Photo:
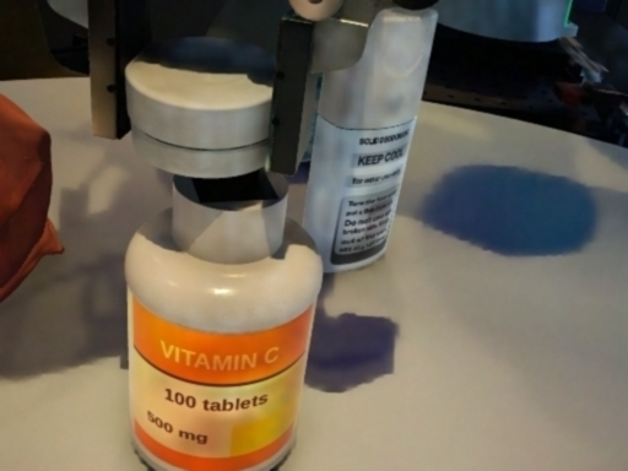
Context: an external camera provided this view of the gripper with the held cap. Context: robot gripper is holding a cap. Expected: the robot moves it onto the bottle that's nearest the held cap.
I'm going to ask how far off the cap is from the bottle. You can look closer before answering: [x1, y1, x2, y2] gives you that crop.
[60, 0, 320, 260]
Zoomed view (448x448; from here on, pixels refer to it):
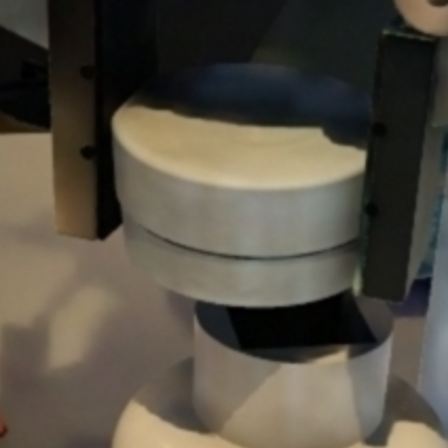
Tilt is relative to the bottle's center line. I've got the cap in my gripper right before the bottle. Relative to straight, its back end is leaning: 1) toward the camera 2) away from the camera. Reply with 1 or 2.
1
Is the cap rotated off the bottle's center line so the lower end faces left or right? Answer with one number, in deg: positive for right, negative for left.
2
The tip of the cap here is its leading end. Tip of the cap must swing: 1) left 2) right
1
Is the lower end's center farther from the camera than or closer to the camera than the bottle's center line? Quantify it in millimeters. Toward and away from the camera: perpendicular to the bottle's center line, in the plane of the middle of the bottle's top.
closer, 0.6 mm
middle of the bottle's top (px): [295, 313]
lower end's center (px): [255, 236]
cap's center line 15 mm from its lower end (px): [256, 144]
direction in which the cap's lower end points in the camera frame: [-0.10, 0.78, 0.61]
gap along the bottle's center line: 12.9 mm
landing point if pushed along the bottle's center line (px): [251, 311]
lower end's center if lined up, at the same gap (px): [301, 238]
